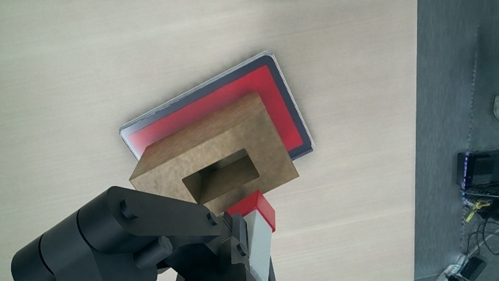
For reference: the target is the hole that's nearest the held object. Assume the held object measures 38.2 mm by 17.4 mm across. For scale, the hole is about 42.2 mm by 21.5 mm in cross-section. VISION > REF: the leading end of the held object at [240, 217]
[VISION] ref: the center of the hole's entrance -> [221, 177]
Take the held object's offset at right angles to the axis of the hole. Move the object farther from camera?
No
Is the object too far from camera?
Yes
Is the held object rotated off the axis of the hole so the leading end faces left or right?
right
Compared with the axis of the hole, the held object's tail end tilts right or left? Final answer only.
left
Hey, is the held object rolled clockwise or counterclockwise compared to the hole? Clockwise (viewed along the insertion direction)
counterclockwise
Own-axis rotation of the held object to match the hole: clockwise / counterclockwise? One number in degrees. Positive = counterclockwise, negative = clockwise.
-10
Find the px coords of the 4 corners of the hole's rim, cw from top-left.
[181, 179], [244, 147], [260, 176], [199, 206]
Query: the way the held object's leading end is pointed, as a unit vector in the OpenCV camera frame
[0.07, -0.25, 0.97]
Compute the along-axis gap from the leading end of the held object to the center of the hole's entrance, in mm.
12.1 mm
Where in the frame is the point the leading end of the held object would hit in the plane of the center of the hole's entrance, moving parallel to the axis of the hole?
[239, 206]
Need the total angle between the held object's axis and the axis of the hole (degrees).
11°
